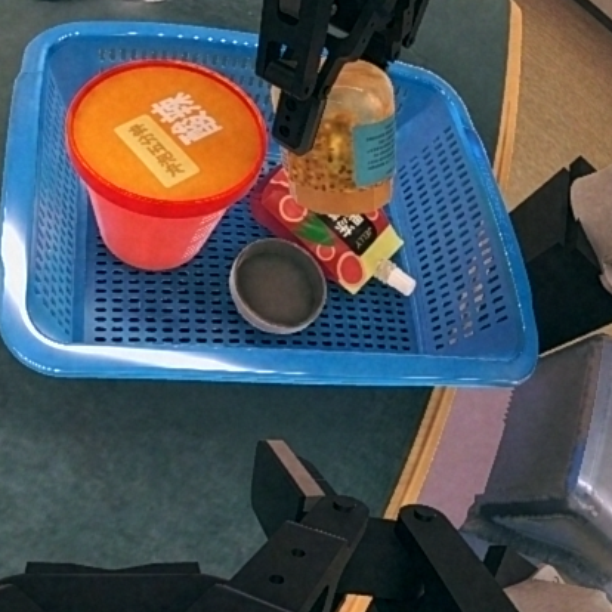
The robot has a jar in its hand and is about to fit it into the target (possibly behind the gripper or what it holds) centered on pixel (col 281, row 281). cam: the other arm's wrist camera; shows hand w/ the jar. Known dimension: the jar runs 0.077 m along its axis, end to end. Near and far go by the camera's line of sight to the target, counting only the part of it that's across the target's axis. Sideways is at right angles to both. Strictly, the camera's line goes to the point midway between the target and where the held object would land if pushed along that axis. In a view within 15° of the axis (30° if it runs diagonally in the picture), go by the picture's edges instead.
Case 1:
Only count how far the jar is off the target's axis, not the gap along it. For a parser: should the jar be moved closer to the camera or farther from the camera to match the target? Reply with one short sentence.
It should be moved closer to the camera.

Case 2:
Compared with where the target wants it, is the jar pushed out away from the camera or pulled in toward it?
Pushed out

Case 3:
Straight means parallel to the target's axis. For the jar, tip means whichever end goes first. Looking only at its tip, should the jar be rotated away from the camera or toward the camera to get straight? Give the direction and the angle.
Away from the camera, 14°

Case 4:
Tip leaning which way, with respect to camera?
Toward the camera.
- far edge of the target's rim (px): [302, 251]
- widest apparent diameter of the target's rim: 92 px
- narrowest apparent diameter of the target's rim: 77 px
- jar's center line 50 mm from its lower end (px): [334, 112]
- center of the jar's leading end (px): [341, 189]
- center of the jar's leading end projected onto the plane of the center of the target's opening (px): [299, 249]
